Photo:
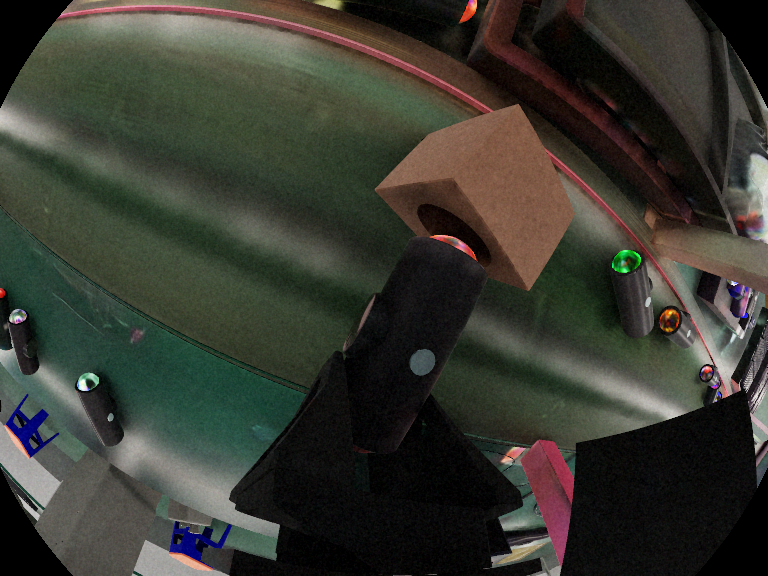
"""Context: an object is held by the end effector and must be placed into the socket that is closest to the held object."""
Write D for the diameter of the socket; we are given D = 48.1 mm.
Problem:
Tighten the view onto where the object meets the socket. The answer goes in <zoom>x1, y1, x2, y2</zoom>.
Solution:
<zoom>170, 170, 550, 550</zoom>
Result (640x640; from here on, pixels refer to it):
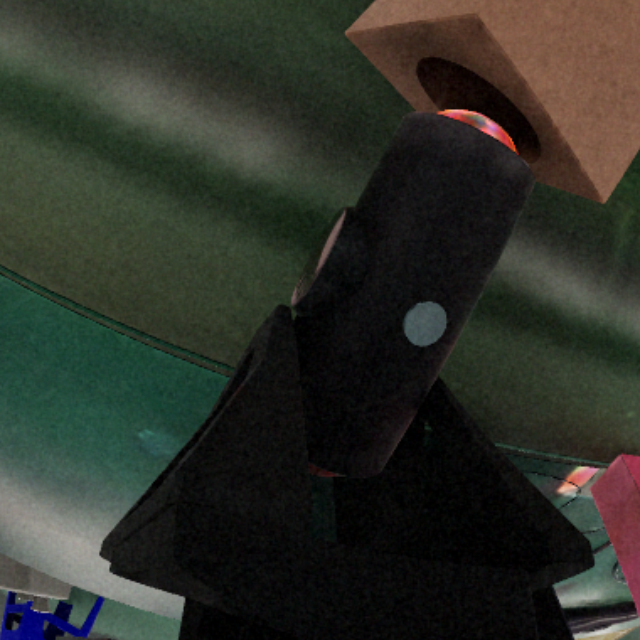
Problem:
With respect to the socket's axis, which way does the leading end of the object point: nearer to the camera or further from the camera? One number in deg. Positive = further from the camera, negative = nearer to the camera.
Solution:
0.8
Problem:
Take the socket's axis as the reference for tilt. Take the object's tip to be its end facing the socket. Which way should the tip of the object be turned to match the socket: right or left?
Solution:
Right
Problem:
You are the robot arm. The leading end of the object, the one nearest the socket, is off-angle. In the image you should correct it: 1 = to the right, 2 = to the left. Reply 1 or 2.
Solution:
1
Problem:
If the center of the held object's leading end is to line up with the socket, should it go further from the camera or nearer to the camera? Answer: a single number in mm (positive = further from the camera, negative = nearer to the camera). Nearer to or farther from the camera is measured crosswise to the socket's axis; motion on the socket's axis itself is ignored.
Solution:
4
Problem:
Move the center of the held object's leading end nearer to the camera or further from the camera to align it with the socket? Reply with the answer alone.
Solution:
Further
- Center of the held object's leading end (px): (483, 121)
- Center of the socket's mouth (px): (476, 112)
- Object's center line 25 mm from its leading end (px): (447, 193)
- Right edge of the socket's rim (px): (536, 161)
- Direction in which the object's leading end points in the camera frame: [0.47, -0.88, 0.10]
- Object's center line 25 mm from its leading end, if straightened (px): (433, 183)
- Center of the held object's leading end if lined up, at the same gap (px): (472, 117)
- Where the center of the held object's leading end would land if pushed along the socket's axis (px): (487, 115)
